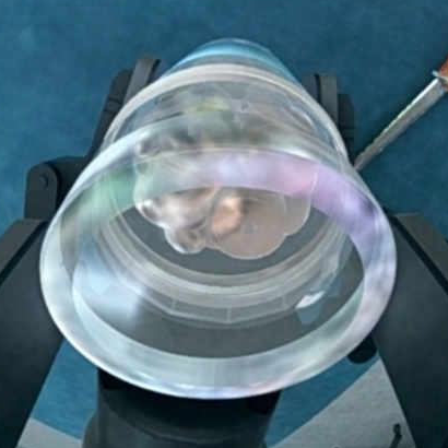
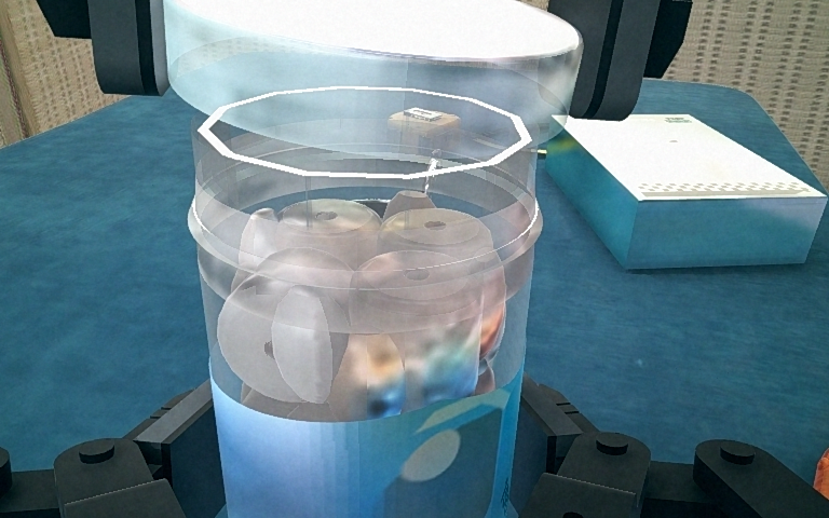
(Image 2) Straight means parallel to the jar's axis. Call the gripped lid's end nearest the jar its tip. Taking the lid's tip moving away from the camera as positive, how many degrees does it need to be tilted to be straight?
-3.5°
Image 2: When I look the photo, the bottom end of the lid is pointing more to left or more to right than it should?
left
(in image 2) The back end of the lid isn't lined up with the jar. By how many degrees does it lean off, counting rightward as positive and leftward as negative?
+5.7°
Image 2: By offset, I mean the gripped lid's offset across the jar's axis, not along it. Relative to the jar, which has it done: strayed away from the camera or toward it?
toward
